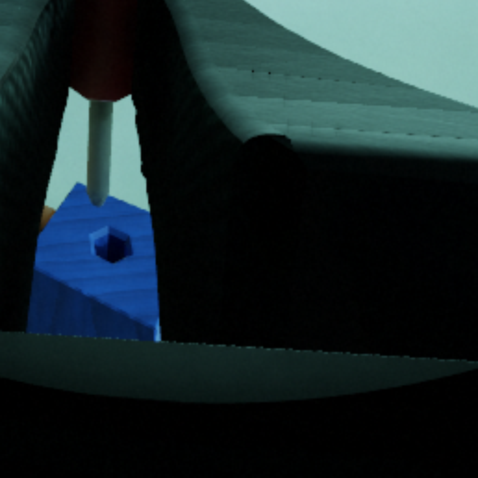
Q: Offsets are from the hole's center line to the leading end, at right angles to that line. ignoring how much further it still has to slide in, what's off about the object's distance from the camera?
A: it's too far
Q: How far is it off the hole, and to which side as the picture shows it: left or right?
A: 2.8 mm to the left
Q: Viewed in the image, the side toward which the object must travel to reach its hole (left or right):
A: Right
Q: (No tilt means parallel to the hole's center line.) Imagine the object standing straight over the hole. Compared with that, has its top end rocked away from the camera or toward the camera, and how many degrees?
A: Toward the camera, 2.5 degrees.
